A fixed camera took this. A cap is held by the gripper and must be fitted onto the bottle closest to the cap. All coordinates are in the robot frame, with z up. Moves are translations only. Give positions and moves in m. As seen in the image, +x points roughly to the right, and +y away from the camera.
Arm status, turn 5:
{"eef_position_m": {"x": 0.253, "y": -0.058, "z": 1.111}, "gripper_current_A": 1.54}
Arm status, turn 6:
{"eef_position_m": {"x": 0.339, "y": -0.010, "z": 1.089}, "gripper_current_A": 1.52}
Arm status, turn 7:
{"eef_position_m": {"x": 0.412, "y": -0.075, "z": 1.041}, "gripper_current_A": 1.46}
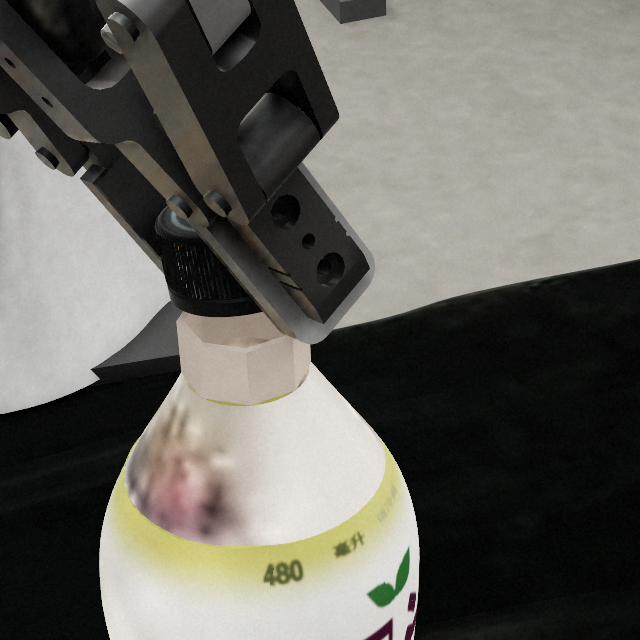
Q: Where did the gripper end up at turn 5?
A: {"x": 0.253, "y": -0.058, "z": 1.111}
